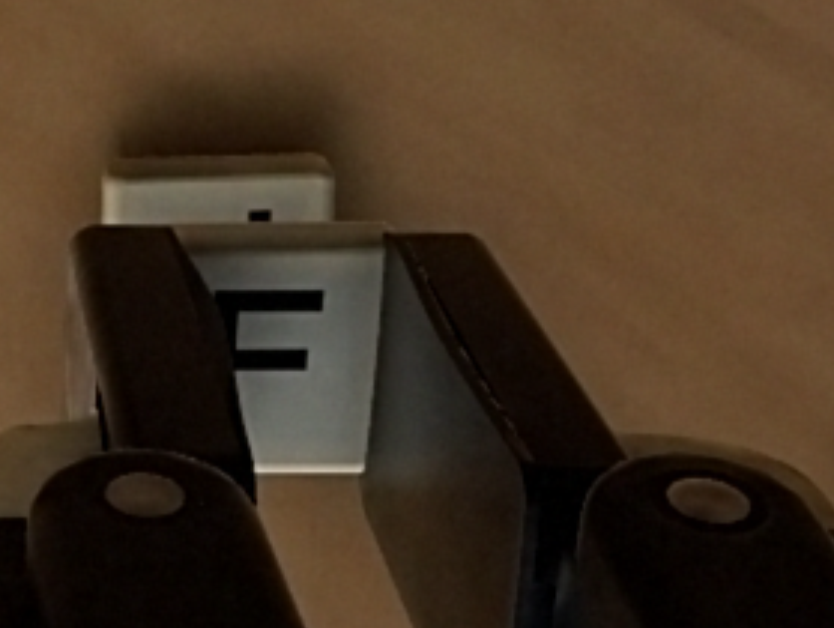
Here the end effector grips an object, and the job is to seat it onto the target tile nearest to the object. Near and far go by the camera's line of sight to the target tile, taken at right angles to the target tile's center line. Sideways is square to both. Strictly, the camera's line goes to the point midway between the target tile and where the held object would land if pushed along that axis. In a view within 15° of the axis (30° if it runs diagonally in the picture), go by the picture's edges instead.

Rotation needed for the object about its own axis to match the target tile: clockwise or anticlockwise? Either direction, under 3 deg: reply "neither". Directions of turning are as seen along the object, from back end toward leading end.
neither
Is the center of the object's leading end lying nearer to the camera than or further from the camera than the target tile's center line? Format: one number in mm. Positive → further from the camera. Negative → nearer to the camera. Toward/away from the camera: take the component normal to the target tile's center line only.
-4
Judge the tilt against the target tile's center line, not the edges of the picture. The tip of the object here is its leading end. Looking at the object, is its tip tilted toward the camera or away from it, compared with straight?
toward
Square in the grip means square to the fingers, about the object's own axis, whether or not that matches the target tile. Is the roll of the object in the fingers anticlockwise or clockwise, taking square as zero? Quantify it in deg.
1 deg anticlockwise
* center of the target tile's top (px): (220,276)
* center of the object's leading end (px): (256,336)
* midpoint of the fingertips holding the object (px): (262,352)
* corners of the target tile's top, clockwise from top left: (106,170), (339,163), (331,379), (105,385)
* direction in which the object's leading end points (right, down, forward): [0.00, -0.35, 0.94]
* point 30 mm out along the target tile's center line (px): (290,427)
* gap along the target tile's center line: 23 mm
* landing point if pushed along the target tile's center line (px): (206,228)
